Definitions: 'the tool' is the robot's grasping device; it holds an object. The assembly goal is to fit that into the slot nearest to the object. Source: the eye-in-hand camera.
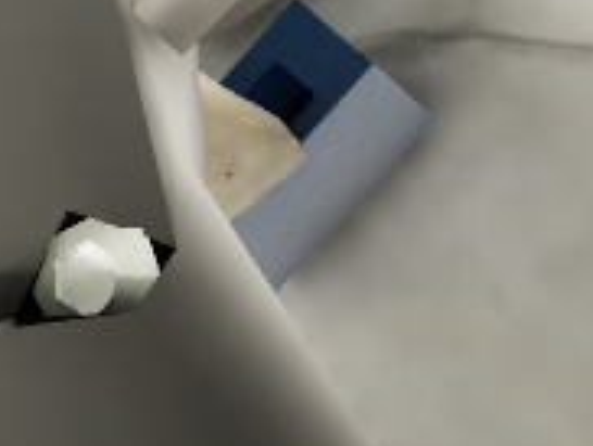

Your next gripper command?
Roll the object 9 degrees counterclockwise, as seen from its back end. Move the object 11.4 mm up in the image. Then slide it straight in.
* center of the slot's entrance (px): x=249, y=127
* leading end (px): x=250, y=180
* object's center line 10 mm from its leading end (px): x=232, y=168
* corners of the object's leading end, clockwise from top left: x=195, y=199, x=281, y=127, x=307, y=160, x=220, y=232
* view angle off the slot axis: 24 degrees
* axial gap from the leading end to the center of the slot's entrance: 3.4 mm
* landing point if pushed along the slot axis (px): x=256, y=183
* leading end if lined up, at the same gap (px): x=243, y=123
